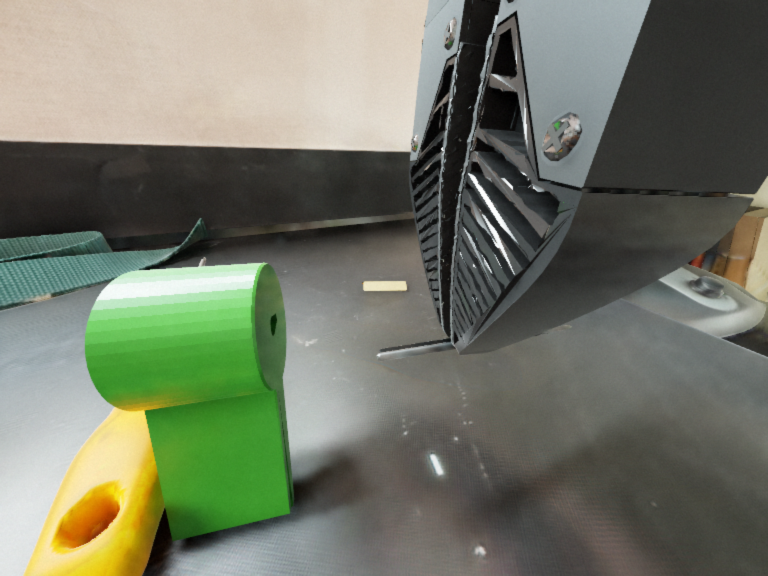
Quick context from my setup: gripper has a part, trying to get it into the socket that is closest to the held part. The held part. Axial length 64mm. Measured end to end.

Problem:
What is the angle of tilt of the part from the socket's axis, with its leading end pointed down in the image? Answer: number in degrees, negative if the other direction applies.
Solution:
+1

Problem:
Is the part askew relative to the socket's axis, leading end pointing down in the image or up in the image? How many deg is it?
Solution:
Down, 1°

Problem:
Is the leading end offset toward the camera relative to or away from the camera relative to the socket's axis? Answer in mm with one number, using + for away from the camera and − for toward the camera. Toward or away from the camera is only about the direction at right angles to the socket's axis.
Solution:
-3.1

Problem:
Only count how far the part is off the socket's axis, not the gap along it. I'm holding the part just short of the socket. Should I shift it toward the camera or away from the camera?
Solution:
I should shift it away from the camera.

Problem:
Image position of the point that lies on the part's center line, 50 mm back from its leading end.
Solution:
[530, 331]

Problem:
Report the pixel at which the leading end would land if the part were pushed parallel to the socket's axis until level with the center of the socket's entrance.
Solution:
[273, 369]

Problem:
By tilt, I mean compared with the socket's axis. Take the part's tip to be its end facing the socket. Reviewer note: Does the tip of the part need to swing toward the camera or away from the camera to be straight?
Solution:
The tip needs to swing 2° toward the camera.

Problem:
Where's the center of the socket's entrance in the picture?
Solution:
[274, 324]

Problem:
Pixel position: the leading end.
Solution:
[376, 355]

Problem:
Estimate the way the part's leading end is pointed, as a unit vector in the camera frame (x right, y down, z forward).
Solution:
[-0.98, 0.11, -0.17]

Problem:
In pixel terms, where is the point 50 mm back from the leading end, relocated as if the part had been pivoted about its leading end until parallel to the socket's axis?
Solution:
[527, 334]
